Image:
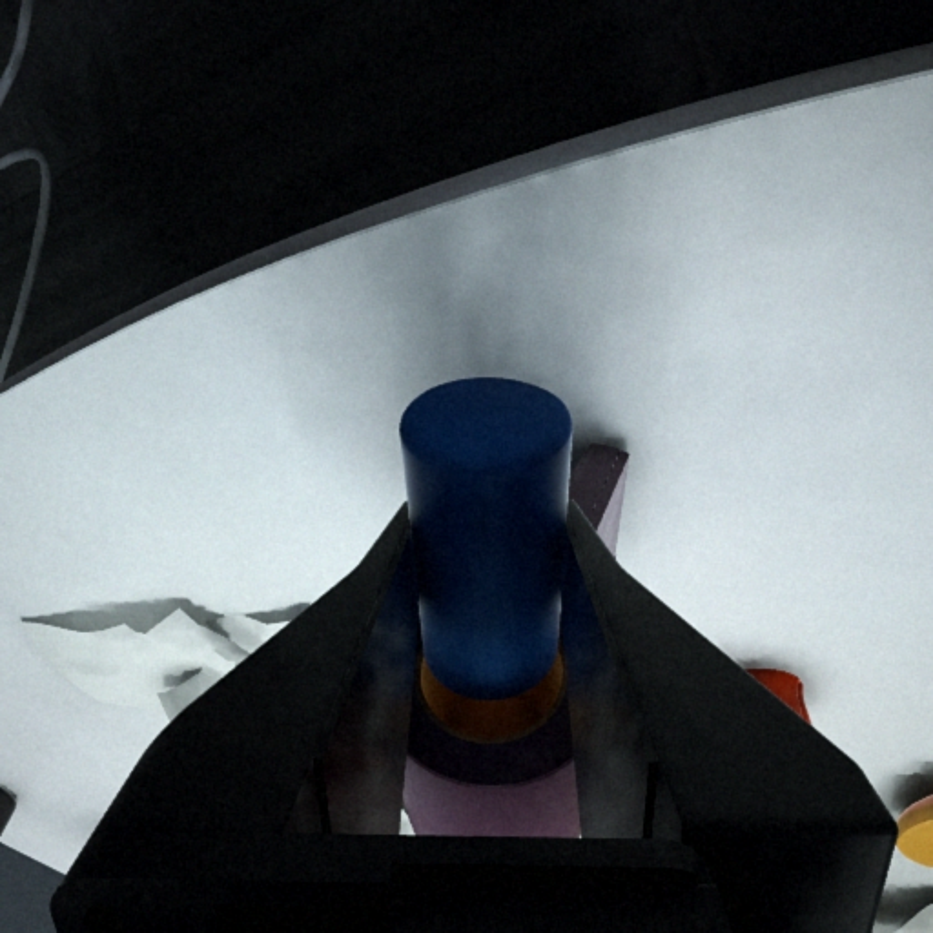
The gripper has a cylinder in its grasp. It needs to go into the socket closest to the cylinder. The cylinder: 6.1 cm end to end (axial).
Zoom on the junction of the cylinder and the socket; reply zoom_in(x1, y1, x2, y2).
zoom_in(180, 400, 650, 870)
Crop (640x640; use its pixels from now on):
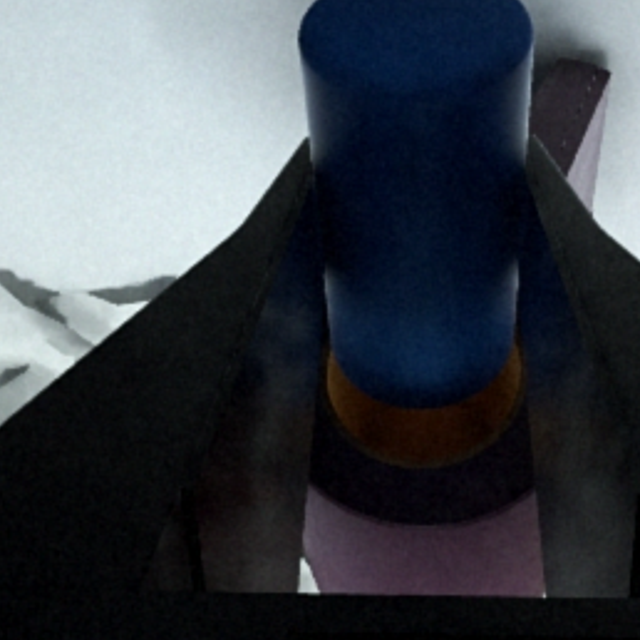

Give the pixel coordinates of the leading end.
(422, 334)

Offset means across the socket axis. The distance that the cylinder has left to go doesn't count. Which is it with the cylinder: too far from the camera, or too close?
Too far from the camera, 5 mm.

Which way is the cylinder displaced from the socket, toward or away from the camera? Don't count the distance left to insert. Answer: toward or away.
away

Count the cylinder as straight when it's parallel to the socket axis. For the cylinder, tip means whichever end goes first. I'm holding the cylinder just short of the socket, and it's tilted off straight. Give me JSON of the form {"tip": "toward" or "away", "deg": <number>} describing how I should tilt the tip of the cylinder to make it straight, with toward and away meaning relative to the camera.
{"tip": "away", "deg": 5.3}

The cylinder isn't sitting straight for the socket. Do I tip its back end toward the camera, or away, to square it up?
Toward

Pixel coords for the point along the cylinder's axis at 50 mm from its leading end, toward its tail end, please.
(418, 91)

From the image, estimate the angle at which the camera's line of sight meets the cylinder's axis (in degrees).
38.5 degrees

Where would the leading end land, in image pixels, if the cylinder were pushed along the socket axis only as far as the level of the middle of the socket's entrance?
(422, 338)

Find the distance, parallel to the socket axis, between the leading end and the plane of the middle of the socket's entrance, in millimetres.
1 mm

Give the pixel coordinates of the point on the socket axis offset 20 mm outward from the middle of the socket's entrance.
(420, 293)

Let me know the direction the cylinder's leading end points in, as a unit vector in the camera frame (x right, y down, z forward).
[0.03, 0.80, 0.60]

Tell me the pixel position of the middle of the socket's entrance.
(424, 367)

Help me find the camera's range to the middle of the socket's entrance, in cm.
15.9 cm
